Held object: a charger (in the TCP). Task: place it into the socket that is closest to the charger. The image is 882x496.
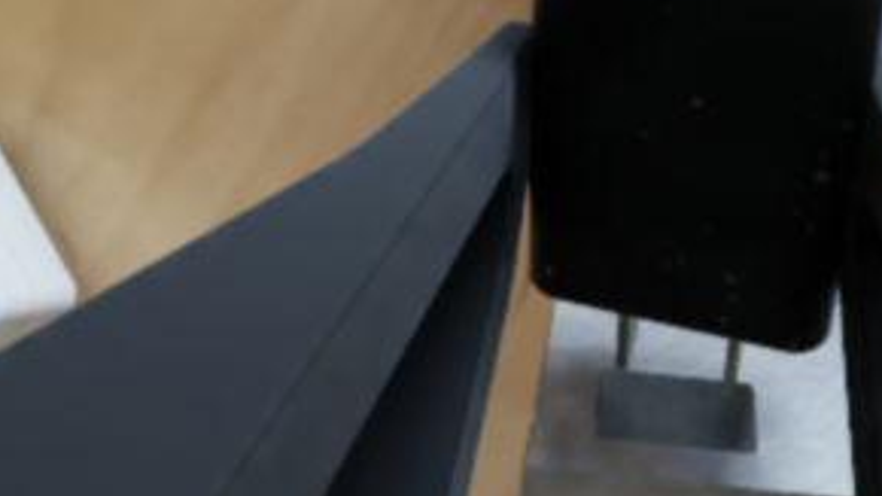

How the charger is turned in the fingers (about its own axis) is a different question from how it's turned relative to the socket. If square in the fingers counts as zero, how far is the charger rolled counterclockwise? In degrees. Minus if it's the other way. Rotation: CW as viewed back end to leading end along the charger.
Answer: -10.1

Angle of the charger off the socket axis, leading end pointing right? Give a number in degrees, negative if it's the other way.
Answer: 1.3

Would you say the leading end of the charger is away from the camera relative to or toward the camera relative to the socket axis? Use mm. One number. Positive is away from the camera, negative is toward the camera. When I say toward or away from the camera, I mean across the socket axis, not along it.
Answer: 5

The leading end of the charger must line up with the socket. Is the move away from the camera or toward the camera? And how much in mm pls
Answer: Toward, 5 mm

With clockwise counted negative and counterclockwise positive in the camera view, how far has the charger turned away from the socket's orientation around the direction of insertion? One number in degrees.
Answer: -10.9°

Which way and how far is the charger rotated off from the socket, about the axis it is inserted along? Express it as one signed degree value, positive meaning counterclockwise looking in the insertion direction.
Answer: -10.9°

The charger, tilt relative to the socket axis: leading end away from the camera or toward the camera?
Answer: Away

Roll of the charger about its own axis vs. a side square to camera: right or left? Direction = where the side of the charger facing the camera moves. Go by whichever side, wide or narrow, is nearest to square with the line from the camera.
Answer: Left

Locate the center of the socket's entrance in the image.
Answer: [676, 409]

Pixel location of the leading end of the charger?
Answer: [678, 362]

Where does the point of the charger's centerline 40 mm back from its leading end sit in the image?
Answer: [705, 79]

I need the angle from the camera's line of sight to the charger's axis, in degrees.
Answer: 41.3°

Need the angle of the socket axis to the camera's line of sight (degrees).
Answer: 46.6°

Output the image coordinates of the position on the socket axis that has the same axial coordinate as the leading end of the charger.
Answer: [678, 393]

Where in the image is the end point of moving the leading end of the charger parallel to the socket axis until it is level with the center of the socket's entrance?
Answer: [676, 378]
